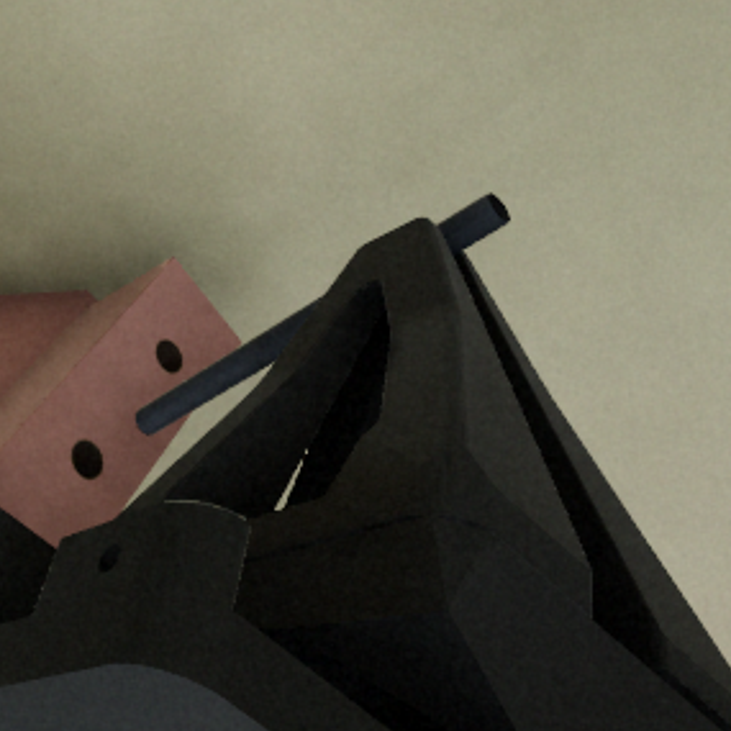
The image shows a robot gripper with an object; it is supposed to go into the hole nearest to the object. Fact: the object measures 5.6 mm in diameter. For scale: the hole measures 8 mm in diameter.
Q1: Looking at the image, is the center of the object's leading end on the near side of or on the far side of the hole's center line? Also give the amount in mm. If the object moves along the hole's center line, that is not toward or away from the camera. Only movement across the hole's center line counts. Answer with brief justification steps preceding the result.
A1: Leading end at (144, 422), hole at (87, 459)
Gap along the axis ≈ 25.3 mm
Pushed straight in, it lands at (70, 456)
Its miss has a component of 14.1 px to the near side
Scale that way ≈ 3.62 px/mm
Offset = 14.1 / 3.62 = 3.9 mm
Answer: near side, 3.9 mm
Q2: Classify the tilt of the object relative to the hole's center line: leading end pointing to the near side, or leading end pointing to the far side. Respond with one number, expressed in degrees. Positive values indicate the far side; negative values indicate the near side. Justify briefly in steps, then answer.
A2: If it were straight, the object would be seen about 43° from end-on
It's seen about 52° from end-on
Its rear end leans 52 - 43 = 9° to the far side, so its leading end points to the near side
Answer: -9
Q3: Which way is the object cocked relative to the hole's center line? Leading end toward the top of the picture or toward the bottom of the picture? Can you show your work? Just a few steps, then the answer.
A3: Leading end at (144, 422)
50 mm back along its center line: (339, 304)
If it were straight, that would be at (333, 337)
The difference has a component of 27.8 px toward the top of the picture
At about 6.1 px/mm, that's 27.8 / 6.1 = 4.6 mm
Its rear end leans asin(4.6 / 50) = 5° that way, so its leading end points toward the bottom of the picture
Answer: down
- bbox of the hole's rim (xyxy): [72, 440, 102, 478]
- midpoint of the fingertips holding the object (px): (411, 249)
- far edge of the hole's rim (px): (100, 453)
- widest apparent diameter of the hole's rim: 39 px
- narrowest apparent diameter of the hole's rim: 29 px
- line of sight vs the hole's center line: 40 deg
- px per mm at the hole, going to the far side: 3.6
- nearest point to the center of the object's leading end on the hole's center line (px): (161, 426)
